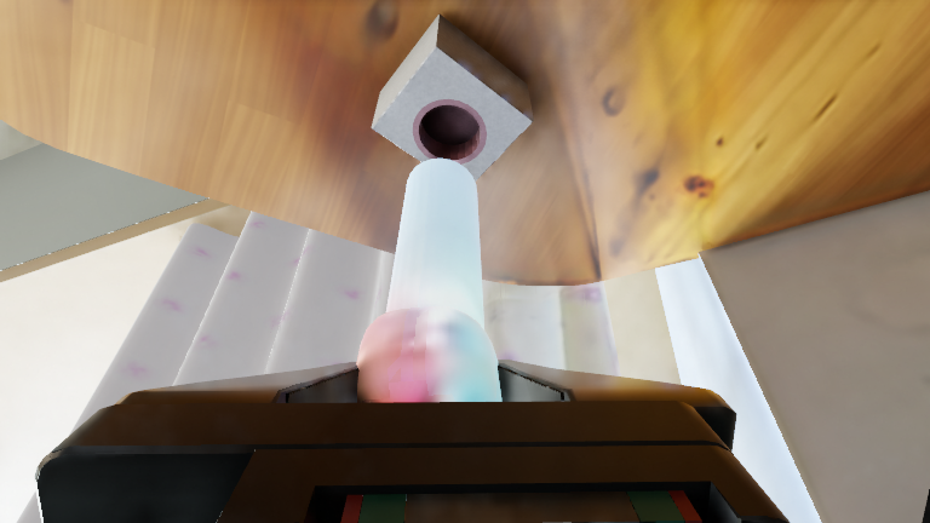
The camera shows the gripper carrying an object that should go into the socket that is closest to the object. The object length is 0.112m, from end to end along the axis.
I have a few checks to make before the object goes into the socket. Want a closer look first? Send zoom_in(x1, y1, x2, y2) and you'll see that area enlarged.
zoom_in(300, 0, 740, 440)
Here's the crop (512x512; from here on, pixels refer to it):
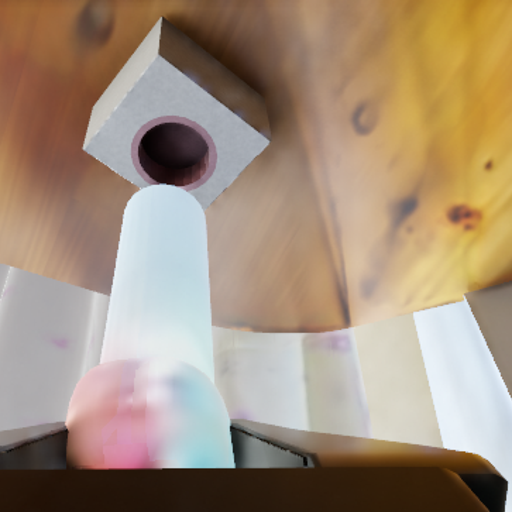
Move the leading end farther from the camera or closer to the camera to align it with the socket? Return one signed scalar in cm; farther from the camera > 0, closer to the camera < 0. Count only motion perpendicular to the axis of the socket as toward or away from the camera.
+0.60
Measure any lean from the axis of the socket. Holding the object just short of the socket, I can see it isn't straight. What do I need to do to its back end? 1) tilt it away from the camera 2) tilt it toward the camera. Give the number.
1
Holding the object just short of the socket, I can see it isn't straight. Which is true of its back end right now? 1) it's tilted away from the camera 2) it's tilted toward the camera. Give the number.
2
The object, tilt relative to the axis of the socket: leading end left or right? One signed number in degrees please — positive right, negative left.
0
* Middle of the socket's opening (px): [174, 155]
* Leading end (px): [165, 220]
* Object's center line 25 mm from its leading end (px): [162, 262]
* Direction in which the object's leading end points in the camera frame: [0.00, -0.55, 0.83]
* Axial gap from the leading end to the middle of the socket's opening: 5.09 cm
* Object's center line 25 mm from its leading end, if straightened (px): [162, 271]
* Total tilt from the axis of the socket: 6°
